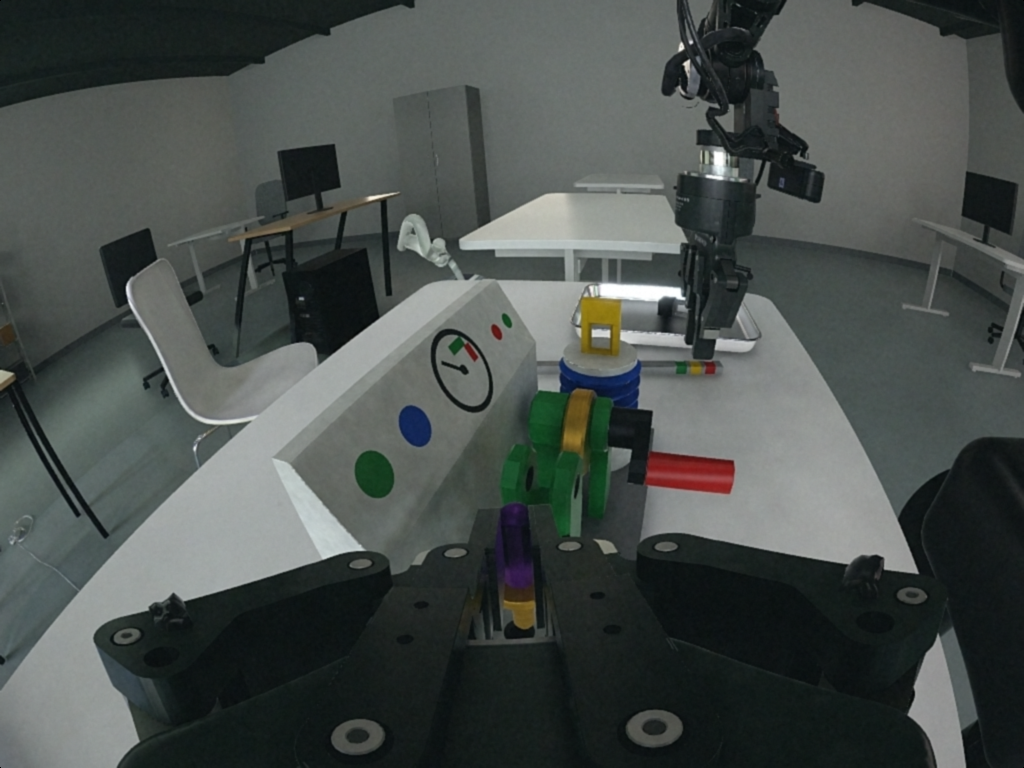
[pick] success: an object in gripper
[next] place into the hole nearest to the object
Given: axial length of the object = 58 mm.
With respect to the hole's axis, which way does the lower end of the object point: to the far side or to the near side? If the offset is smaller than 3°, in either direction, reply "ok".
near side

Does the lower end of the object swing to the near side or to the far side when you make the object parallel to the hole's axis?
far side

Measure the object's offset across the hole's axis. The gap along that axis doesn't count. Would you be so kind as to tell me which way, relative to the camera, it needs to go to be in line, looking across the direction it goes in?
Away from the camera

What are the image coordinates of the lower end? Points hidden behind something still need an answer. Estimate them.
(525, 624)

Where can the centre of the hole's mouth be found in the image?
(519, 632)

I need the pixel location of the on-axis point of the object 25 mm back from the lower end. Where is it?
(520, 581)

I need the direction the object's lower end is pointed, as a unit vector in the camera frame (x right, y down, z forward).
[0.07, 0.92, 0.38]

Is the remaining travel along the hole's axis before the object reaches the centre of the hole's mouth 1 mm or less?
no

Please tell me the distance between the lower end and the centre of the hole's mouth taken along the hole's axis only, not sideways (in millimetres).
15

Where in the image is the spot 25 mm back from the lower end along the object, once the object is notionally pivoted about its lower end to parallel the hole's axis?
(521, 589)

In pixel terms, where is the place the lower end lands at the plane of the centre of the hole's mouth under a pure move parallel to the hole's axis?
(526, 641)
